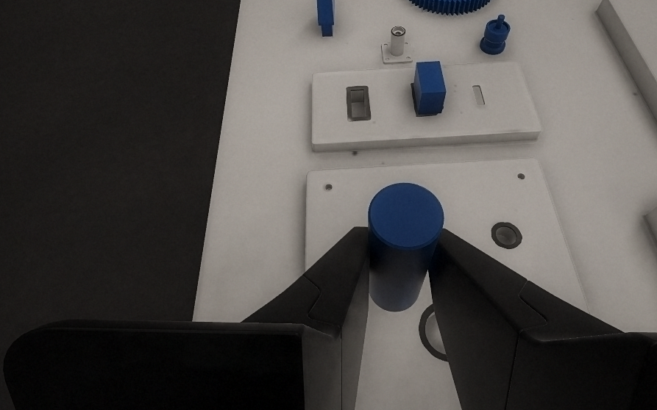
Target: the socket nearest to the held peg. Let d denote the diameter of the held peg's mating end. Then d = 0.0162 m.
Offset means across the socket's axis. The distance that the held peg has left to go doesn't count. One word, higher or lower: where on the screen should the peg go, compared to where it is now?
lower
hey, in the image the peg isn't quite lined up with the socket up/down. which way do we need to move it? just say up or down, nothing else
down
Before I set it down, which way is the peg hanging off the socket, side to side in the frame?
Left
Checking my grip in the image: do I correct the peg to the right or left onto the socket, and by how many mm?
Right, 22 mm
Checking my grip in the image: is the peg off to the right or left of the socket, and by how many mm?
Left, 22 mm
